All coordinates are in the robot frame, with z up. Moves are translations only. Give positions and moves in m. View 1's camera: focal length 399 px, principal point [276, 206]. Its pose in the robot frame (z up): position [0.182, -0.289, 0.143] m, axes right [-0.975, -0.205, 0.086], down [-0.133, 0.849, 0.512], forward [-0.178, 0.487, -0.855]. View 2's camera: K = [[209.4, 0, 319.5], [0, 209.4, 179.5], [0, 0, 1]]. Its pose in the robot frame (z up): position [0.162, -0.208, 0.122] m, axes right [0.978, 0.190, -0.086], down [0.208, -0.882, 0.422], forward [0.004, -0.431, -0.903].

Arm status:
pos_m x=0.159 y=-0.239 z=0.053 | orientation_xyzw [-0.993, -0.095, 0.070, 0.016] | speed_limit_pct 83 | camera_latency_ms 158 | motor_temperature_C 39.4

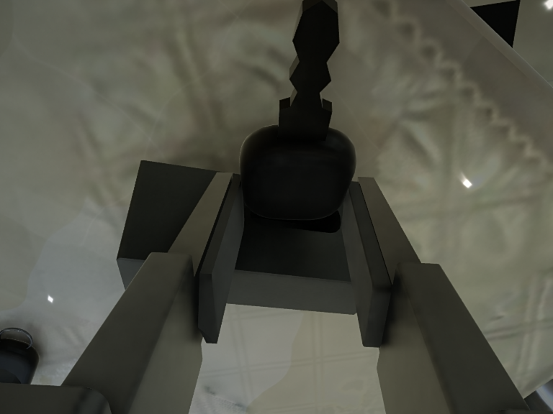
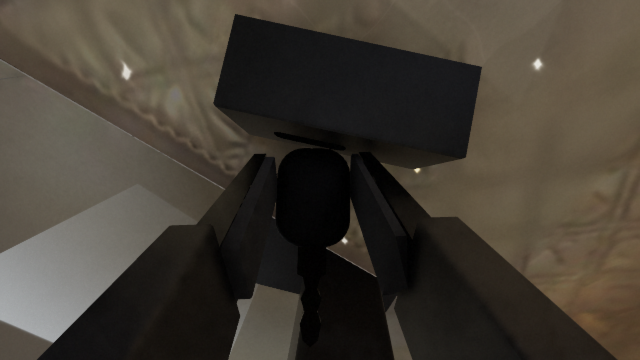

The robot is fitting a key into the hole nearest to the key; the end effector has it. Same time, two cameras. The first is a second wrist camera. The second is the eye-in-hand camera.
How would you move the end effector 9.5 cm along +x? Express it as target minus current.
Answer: x=0.095 y=0.000 z=0.000
